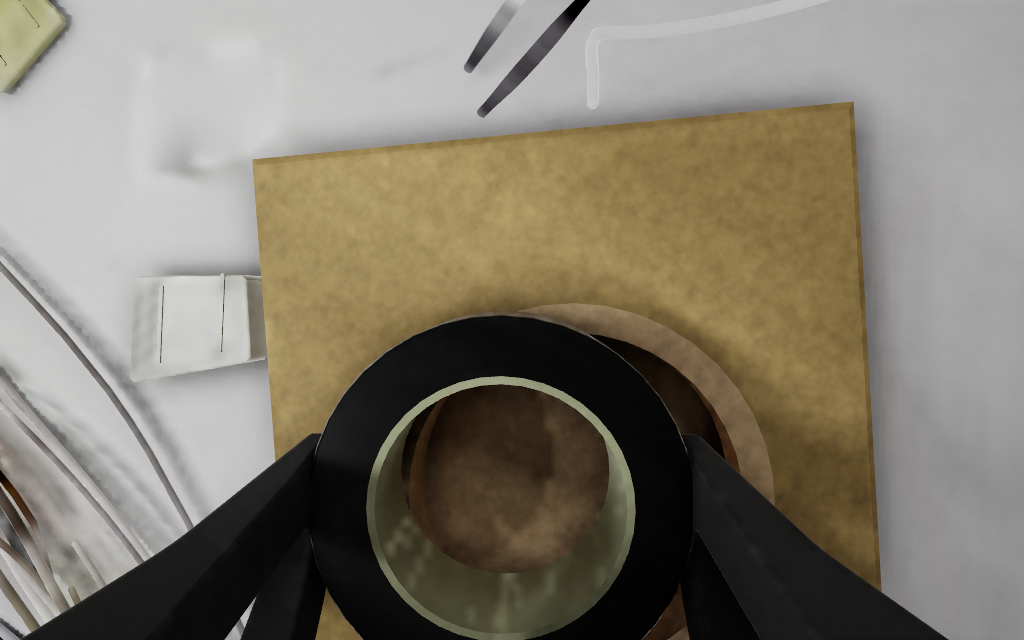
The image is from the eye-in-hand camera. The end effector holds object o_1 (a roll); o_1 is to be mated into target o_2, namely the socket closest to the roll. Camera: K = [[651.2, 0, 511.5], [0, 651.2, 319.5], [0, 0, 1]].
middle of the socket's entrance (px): (571,499)
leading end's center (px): (505,470)
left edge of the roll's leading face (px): (348,437)
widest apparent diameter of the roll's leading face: 321 px
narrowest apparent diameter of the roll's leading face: 314 px
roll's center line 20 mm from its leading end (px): (500,508)
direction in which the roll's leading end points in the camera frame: [0.02, -0.05, 1.00]
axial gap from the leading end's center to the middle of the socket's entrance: 2.3 mm
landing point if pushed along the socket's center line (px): (506,467)
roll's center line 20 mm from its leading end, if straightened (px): (489,505)
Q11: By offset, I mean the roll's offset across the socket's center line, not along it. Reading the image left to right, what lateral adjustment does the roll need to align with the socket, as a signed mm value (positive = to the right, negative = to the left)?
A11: +12.8 mm
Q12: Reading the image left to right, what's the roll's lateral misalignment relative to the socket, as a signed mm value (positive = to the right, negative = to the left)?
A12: -12.8 mm
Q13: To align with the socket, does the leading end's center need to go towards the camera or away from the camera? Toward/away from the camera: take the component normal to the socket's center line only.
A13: away
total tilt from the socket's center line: 5°
